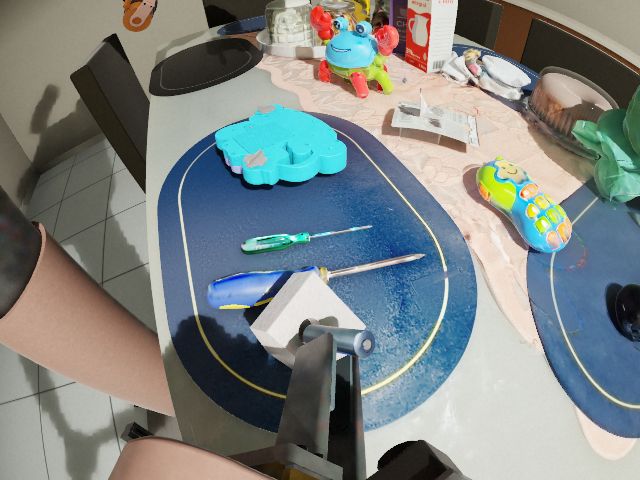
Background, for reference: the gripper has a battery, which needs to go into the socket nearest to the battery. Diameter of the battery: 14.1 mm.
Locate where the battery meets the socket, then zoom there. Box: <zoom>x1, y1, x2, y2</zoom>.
<zoom>280, 310, 380, 410</zoom>
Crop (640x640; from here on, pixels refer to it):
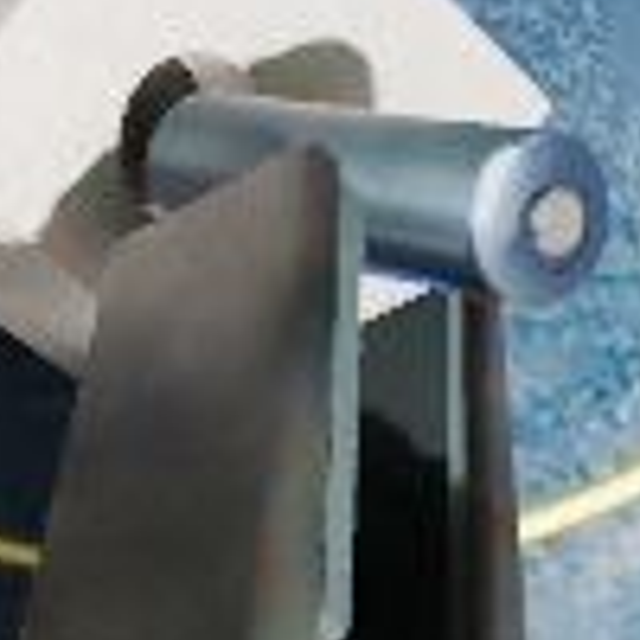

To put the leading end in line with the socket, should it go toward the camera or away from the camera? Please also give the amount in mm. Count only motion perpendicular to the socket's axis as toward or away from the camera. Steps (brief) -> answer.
Leading end at [205, 163], socket at [195, 138]
Gap along the axis ≈ 2.8 mm
Pushed straight in, it lands at [190, 160]
Its miss has a component of 0.9 px toward the camera
Scale that way ≈ 8.72 px/mm
Offset = 0.9 / 8.72 = 0.1 mm
So: away, 0.1 mm

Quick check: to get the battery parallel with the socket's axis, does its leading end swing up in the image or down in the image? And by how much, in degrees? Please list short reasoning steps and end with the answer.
Leading end at [205, 163]
50 mm back along its center line: [557, 220]
If it were straight, that would be at [552, 222]
The difference has a component of 2.6 px up in the image
At about 12.97 px/mm, that's 2.6 / 12.97 = 0.2 mm
Its rear end leans asin(0.2 / 50) = 0° that way
So: 0 degrees

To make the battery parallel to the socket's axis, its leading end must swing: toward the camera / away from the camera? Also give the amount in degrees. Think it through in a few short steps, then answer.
If it were straight, the battery would be seen about 32° from end-on
It's seen about 33° from end-on
Its rear end leans 33 - 32 = 1° away from the camera, so its leading end points toward the camera
So: away, 1 degree
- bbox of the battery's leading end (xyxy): [142, 91, 266, 234]
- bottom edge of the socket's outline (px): [179, 224]
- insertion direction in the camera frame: [-0.55, 0.16, 0.82]
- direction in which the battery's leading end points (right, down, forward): [-0.55, 0.16, 0.82]
